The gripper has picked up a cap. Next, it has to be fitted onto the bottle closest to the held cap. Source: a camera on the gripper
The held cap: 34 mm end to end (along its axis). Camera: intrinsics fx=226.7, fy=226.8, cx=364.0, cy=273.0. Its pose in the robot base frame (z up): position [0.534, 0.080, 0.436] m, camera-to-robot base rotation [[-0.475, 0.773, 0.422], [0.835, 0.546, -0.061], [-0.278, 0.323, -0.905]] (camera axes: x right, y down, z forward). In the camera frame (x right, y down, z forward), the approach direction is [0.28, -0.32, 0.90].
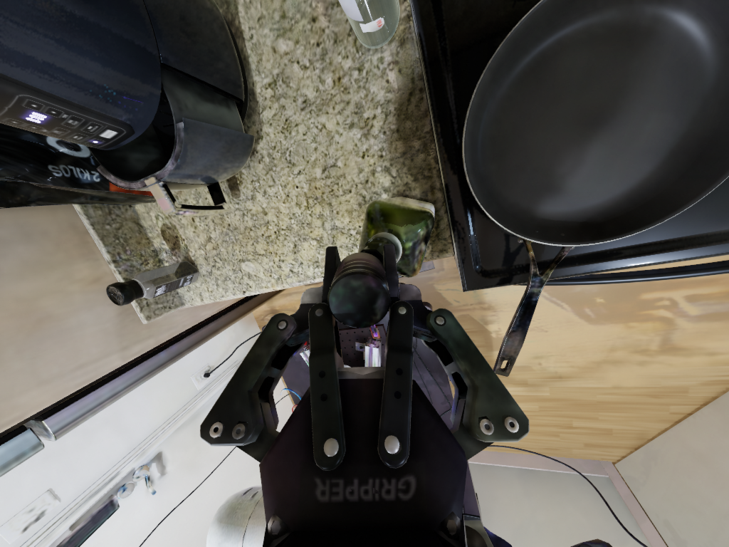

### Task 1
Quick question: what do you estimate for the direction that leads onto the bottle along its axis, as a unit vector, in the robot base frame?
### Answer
[0.00, 0.00, -1.00]
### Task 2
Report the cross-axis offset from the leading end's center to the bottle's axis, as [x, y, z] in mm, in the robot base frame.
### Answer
[0.0, 0.0, 0.0]
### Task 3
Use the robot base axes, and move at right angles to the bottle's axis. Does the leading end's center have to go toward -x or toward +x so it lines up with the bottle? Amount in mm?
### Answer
0.0 mm
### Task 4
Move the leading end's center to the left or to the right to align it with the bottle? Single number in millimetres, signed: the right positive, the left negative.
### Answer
0.0
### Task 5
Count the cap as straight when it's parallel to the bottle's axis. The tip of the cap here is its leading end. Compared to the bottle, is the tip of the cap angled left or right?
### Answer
Left.
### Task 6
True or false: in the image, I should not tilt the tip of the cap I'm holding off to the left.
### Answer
True
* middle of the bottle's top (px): (370, 265)
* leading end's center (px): (361, 276)
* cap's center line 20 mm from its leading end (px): (360, 289)
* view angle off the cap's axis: 22°
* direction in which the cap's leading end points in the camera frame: [0.01, -0.36, 0.93]
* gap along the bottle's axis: 23.0 mm
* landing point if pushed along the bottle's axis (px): (370, 265)
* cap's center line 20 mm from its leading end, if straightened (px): (350, 288)
